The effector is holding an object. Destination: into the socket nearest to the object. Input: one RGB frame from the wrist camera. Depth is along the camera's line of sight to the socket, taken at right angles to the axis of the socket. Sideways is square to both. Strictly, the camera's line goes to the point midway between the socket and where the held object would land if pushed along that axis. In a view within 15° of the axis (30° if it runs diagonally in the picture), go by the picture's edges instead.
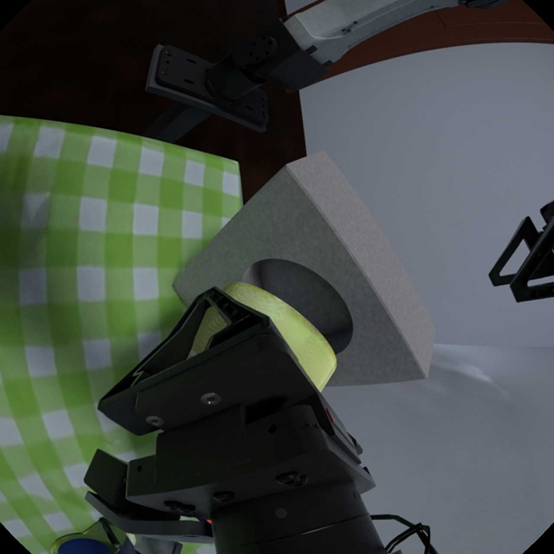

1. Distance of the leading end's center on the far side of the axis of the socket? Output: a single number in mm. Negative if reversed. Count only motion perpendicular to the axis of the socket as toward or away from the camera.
-5
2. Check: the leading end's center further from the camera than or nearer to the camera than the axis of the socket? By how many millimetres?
Nearer, 5 mm
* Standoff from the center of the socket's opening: 22 mm
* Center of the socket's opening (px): (292, 314)
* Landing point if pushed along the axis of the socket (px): (294, 309)
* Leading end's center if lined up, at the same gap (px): (275, 336)
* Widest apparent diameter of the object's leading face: 137 px
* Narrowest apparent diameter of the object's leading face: 47 px
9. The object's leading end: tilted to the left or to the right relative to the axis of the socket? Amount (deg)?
0 degrees
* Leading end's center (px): (276, 332)
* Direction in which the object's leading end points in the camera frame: [0.58, -0.66, 0.48]
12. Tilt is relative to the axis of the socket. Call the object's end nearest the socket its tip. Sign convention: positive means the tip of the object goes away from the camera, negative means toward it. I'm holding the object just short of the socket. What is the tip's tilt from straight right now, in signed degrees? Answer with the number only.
-13
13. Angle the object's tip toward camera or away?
away
